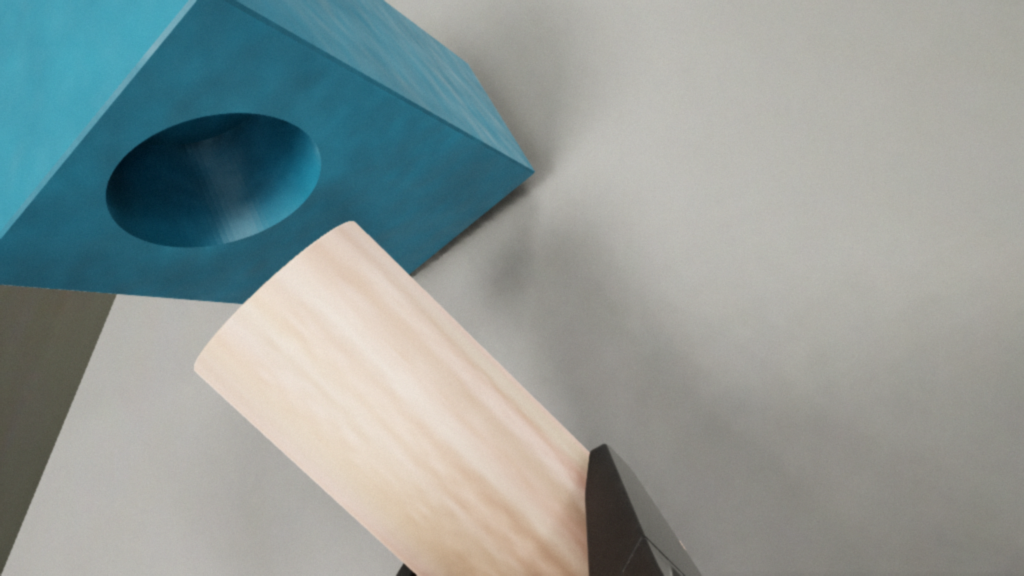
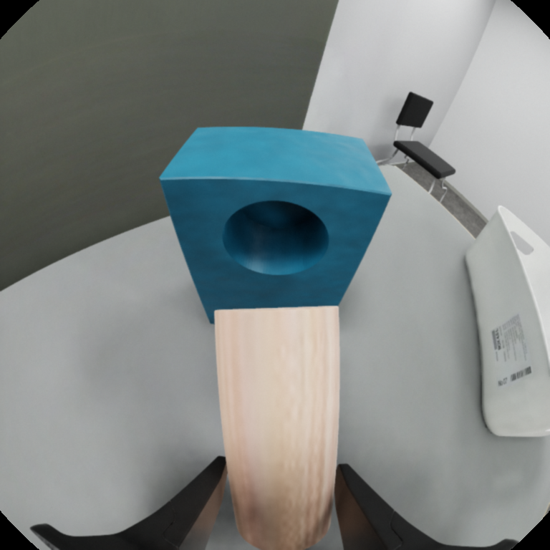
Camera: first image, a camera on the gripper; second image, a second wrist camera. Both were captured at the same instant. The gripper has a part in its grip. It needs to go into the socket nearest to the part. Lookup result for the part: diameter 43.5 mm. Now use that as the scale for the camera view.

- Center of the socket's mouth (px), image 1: (222, 186)
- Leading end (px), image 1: (278, 293)
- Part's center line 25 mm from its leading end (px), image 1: (365, 376)
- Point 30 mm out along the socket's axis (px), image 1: (268, 298)
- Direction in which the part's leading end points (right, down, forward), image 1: [-0.70, -0.70, -0.10]
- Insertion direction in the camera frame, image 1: [-0.46, -0.82, 0.33]
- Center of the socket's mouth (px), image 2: (275, 243)
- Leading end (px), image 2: (276, 308)
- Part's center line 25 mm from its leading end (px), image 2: (278, 376)
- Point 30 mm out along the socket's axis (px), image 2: (271, 306)
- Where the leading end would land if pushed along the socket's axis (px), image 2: (279, 245)
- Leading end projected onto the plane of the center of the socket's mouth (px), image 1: (232, 182)

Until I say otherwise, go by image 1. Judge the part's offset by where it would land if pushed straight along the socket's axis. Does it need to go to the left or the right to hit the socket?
left

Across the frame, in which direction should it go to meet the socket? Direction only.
left

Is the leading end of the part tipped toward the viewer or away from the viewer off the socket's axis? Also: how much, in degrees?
19° toward

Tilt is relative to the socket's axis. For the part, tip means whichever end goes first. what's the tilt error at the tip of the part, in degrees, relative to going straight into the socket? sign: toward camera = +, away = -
+19°
